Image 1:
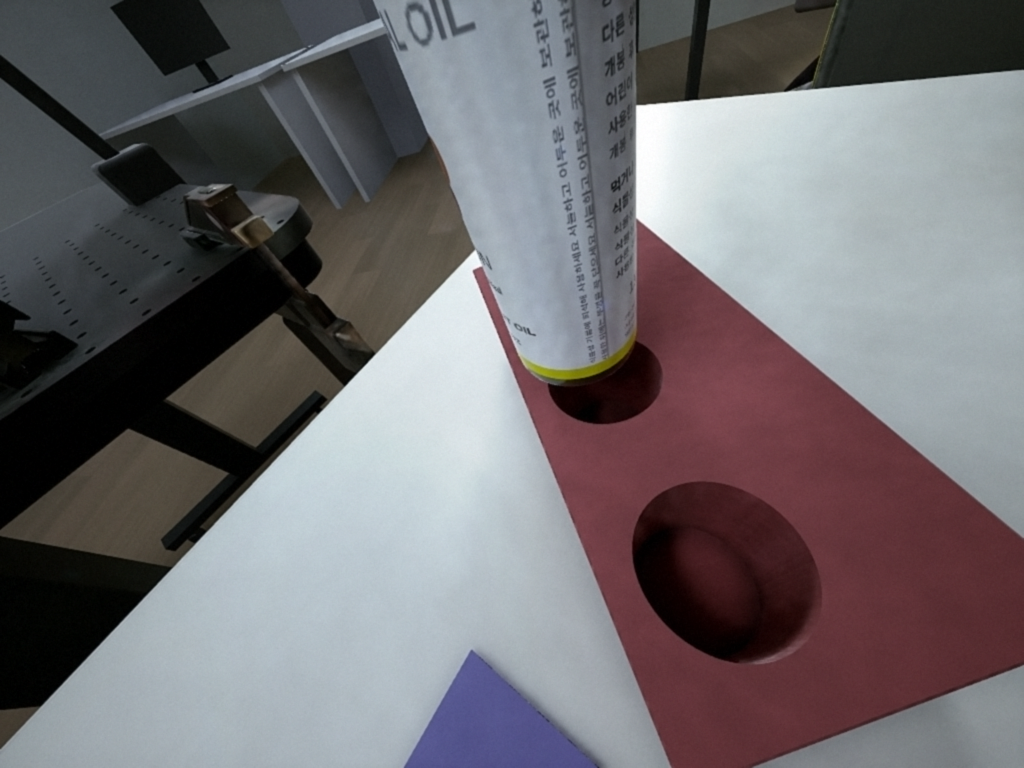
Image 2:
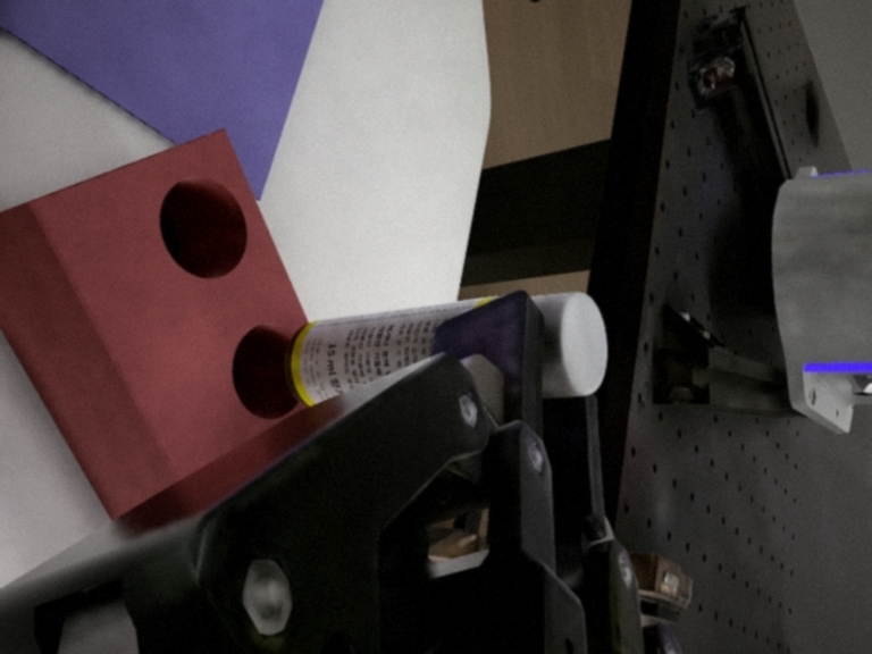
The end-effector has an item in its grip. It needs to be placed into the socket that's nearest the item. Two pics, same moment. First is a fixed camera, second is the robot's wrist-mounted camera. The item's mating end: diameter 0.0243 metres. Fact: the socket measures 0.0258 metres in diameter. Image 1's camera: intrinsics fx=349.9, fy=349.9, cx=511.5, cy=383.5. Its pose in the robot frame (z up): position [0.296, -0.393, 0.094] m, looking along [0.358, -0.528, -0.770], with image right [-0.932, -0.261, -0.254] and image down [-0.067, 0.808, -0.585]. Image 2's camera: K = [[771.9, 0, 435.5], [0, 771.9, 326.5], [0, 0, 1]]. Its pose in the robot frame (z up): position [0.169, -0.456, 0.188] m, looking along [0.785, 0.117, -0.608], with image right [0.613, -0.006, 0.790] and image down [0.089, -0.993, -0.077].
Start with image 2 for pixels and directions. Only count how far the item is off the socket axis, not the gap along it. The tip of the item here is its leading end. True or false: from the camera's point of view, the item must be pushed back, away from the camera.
False
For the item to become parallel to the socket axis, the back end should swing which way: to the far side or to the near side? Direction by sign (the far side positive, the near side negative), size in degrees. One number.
0
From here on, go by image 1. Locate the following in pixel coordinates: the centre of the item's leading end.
(575, 343)
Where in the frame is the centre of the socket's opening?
(602, 375)
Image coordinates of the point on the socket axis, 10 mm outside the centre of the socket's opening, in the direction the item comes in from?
(600, 347)
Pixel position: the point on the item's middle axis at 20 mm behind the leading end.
(560, 262)
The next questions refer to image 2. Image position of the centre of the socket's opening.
(271, 370)
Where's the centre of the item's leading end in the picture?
(316, 366)
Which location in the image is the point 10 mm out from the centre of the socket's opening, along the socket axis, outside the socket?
(297, 369)
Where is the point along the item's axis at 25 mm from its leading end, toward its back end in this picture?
(388, 360)
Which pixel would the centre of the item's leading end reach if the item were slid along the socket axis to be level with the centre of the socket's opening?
(285, 368)
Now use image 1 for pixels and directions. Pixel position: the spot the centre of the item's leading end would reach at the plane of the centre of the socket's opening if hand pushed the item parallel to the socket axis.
(581, 377)
